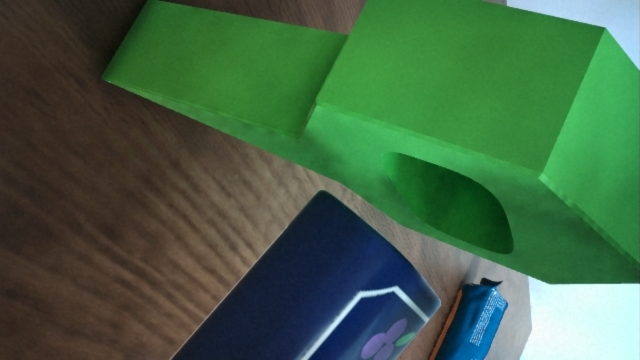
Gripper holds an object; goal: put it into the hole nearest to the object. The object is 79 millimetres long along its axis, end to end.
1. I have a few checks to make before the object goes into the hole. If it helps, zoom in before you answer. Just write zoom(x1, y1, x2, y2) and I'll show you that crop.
zoom(220, 0, 580, 360)
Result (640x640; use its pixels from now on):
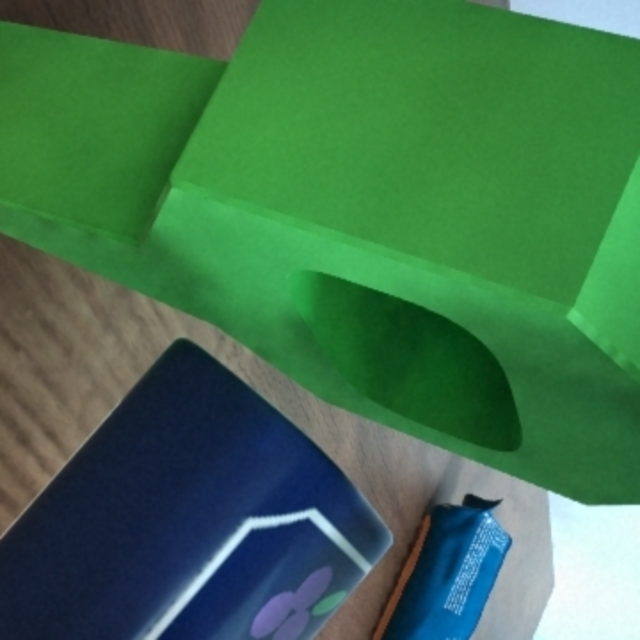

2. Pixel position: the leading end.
(297, 444)

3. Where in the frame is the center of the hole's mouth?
(410, 370)

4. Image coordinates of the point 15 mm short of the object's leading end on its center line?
(196, 561)

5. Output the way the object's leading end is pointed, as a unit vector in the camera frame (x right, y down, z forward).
[0.66, -0.75, 0.07]

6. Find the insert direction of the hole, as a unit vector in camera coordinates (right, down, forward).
[0.44, -0.87, 0.20]

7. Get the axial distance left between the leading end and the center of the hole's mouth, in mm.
11.8

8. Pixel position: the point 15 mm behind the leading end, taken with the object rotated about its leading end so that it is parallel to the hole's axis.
(230, 585)

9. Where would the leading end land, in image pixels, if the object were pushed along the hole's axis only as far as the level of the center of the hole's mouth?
(347, 338)

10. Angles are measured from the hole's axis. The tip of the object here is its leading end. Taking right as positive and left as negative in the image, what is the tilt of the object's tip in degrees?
15°

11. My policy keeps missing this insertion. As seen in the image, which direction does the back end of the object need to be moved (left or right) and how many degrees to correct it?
Right, 15 degrees

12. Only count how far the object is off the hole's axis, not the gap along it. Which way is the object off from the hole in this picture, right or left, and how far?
Left, 7.0 mm

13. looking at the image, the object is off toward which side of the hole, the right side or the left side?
the left side

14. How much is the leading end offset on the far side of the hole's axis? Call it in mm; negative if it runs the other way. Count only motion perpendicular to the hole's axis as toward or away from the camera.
-1.1

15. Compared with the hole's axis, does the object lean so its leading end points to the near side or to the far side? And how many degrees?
5 deg to the near side

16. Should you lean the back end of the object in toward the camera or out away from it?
toward
